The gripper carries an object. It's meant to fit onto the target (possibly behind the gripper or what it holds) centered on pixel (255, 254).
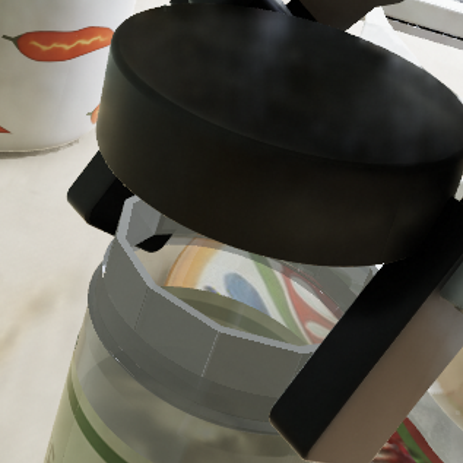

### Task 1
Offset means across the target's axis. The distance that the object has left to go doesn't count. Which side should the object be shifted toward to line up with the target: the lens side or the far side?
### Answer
the far side
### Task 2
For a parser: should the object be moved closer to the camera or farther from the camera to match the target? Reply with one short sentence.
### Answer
It should be moved farther from the camera.
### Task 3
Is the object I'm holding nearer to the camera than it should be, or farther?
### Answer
It's nearer than it should be.
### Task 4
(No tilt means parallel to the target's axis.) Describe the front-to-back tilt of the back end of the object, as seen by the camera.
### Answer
Leaning toward the camera
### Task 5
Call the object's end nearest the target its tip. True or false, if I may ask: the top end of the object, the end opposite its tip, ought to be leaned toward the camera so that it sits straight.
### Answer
False
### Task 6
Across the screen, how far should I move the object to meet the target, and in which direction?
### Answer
2.8 mm to the right
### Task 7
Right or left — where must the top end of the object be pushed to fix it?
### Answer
It must be pushed to the right.
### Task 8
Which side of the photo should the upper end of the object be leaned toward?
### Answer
The right.
